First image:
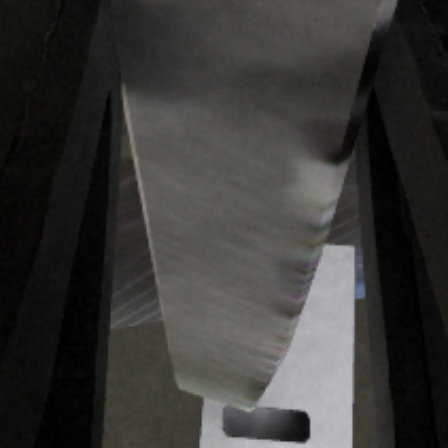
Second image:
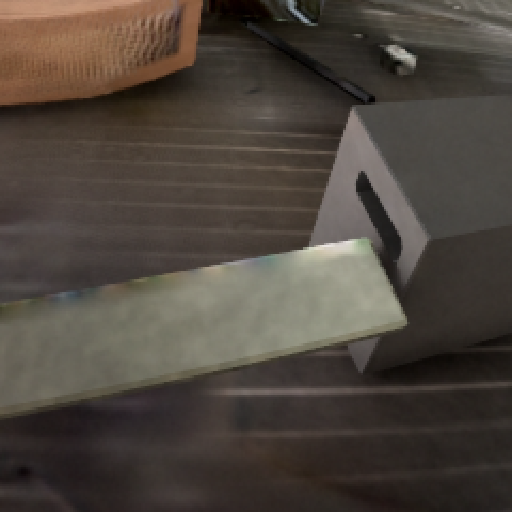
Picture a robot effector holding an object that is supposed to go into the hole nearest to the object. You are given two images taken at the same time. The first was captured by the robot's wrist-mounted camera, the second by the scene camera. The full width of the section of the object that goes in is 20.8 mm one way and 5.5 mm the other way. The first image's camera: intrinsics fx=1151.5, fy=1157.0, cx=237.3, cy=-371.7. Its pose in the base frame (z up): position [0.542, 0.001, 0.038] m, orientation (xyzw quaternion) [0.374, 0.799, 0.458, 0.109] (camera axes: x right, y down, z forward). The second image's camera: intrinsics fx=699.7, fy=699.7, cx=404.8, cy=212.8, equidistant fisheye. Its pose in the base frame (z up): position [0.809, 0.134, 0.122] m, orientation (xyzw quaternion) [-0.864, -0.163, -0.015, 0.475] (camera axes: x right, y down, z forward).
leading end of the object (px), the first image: (215, 389)
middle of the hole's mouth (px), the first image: (266, 423)
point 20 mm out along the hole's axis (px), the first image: (267, 423)
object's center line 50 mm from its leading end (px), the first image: (216, 365)
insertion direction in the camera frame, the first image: [0.00, 0.56, 0.83]
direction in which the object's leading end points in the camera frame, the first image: [-0.02, 0.62, 0.78]
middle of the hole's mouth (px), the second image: (377, 215)
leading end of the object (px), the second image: (389, 283)
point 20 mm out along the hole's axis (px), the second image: (288, 229)
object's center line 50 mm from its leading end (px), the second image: (147, 339)
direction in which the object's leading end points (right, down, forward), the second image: [0.88, -0.18, 0.43]
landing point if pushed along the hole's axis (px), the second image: (395, 281)
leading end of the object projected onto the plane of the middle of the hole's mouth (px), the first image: (215, 389)

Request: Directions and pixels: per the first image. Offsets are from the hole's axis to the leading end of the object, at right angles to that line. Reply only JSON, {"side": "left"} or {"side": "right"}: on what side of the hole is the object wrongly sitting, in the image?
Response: {"side": "left"}

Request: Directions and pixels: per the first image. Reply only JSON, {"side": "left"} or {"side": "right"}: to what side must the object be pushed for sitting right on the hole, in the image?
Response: {"side": "right"}

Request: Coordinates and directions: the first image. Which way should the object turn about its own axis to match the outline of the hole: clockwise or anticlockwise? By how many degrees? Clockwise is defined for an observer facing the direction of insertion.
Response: anticlockwise, 11 deg

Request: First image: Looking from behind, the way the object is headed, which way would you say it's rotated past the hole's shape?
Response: Clockwise.

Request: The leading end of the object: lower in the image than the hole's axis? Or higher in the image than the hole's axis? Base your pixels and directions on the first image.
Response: higher

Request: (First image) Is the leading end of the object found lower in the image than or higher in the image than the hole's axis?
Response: higher

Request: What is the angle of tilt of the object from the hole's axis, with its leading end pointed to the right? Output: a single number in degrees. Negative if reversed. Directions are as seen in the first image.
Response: -1

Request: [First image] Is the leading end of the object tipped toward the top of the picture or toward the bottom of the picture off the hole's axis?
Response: down

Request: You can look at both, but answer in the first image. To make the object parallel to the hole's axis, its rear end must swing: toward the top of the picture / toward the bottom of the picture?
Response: down

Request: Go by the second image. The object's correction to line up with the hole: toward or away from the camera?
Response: Away
